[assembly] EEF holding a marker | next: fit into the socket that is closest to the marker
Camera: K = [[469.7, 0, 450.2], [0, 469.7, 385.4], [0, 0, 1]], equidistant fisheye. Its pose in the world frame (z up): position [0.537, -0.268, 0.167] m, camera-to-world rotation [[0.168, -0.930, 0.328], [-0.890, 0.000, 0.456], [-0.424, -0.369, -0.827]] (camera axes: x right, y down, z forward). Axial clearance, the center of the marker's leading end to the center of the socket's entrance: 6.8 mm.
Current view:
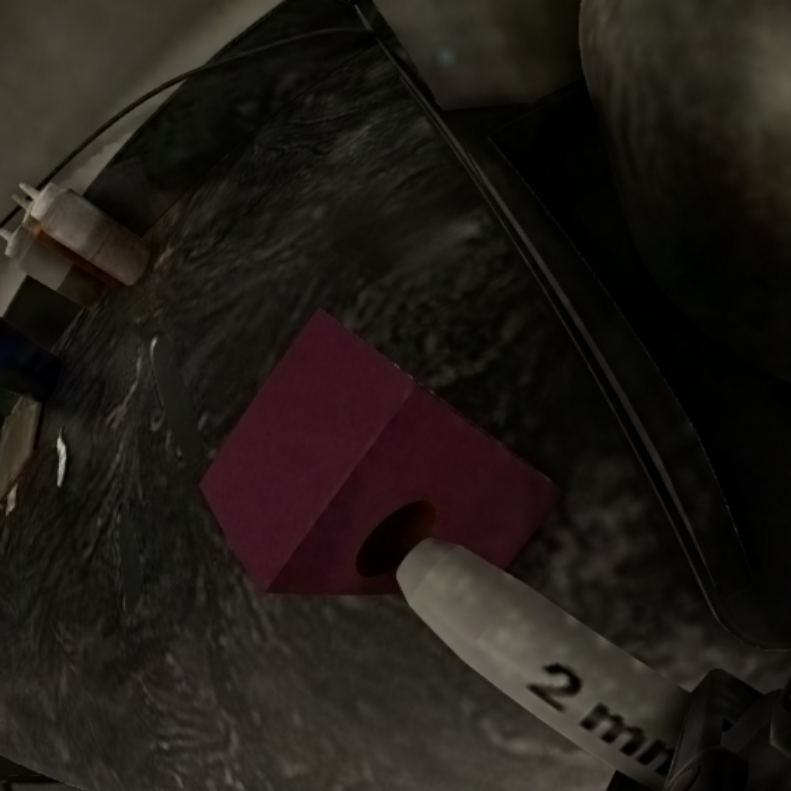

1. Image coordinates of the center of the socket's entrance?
(397,540)

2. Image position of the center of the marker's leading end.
(412,557)

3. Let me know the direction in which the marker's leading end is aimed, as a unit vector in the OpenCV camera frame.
[-0.77, -0.48, 0.42]

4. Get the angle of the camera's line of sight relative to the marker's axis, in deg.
74°

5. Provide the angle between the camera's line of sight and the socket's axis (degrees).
64°

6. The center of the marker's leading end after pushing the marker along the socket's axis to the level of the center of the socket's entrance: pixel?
(391,535)

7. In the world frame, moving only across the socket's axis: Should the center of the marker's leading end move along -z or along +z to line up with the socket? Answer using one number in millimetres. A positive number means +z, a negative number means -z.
-3.3

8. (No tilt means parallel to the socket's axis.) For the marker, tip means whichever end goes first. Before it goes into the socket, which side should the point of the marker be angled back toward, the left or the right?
It should be angled back toward the right.

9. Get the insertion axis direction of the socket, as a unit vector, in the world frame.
[0.52, 0.85, 0.00]

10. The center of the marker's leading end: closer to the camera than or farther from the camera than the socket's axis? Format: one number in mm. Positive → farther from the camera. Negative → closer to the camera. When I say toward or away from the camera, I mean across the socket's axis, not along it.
-3.4

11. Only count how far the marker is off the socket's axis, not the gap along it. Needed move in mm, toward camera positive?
-3.4 mm

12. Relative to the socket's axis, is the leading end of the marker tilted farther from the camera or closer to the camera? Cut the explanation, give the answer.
closer

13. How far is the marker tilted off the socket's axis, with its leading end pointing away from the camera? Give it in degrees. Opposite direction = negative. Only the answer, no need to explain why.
-7

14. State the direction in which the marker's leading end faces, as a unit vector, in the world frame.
[0.46, 0.88, 0.15]

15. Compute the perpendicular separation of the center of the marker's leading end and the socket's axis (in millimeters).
3.4 mm
